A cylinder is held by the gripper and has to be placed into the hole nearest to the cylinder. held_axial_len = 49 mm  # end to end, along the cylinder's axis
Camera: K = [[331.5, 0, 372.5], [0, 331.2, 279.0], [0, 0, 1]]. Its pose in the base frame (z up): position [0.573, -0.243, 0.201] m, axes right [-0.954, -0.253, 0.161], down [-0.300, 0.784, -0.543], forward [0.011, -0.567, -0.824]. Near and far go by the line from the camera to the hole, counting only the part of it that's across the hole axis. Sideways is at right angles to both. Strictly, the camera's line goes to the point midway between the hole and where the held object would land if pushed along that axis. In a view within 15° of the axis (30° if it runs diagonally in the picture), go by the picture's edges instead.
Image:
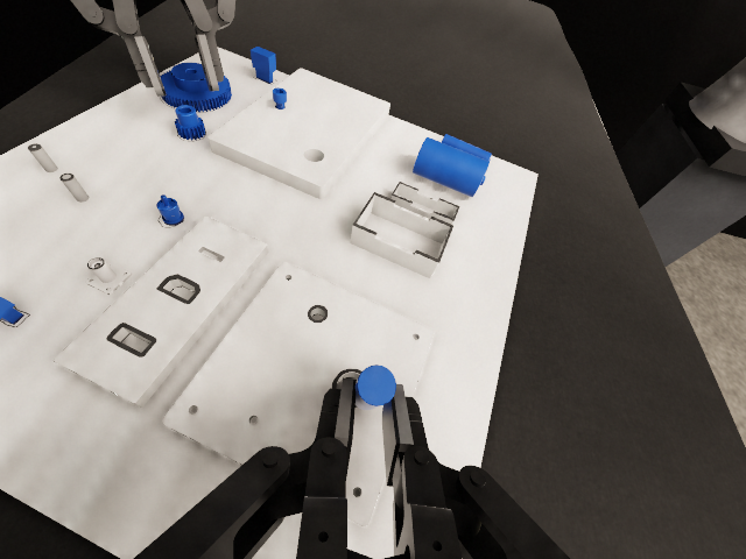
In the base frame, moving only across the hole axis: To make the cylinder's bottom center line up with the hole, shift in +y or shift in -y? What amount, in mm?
-y, 2.2 mm
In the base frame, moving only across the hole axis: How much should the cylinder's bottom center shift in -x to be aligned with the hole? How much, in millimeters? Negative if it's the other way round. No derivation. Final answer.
-8.4
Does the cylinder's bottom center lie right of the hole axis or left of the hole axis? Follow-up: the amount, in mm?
Right, 8.6 mm
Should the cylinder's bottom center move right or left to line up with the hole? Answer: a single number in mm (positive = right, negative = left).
-8.6
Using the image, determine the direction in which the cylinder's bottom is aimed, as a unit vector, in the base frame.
[-0.01, -0.18, -0.98]
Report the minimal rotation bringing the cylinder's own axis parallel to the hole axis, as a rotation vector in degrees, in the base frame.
[10, -1, 0]
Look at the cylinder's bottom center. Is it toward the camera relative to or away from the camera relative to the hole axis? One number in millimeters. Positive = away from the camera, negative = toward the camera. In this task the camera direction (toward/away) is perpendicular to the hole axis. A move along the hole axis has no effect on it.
-0.7
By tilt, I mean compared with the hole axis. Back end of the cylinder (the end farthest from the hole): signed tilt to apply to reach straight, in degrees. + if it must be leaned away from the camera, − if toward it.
10°
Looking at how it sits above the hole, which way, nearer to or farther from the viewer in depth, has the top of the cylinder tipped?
Toward the viewer
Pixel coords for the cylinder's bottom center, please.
(366, 394)
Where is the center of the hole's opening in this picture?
(352, 387)
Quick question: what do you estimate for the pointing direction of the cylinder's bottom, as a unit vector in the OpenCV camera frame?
[-0.10, 0.40, 0.91]
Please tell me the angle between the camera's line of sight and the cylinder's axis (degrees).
6°
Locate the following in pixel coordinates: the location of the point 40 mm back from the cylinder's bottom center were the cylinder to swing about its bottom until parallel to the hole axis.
(379, 371)
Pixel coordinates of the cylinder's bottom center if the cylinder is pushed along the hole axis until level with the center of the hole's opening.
(365, 396)
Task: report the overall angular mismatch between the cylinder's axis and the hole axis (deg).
10°
